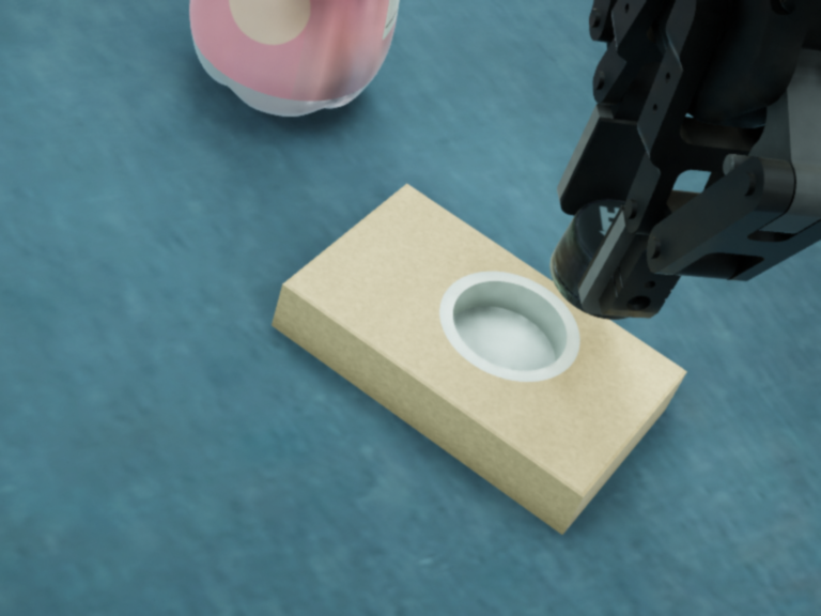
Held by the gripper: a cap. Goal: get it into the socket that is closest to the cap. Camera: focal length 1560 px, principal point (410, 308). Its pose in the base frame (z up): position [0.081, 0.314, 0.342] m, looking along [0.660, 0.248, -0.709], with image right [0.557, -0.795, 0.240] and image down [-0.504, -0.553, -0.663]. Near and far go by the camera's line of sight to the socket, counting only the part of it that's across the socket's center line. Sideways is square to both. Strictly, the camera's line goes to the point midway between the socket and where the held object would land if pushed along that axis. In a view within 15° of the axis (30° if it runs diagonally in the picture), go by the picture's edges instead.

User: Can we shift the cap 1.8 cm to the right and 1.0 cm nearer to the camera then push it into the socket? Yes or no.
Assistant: No. That move goes the wrong way. Swing the cap's back end 2° to the left and 4° further from the camera, pivoting on its leading end. Shift the cap 1.8 cm to the left and 1.0 cm nearer to the camera. Then slide it straight in.

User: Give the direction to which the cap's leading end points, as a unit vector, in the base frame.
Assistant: [0.06, 0.05, -1.00]

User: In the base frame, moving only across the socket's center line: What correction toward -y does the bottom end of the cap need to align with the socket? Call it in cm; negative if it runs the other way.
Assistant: -1.5

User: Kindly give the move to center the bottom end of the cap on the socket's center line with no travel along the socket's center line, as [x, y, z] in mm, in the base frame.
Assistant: [-13.7, 15.2, 0.0]
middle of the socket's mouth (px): (510, 324)
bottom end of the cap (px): (599, 278)
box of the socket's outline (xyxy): [453, 281, 566, 370]
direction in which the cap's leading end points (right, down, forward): [-0.25, 0.60, 0.76]
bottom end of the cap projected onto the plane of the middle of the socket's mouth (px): (575, 329)
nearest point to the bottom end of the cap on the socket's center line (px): (533, 272)
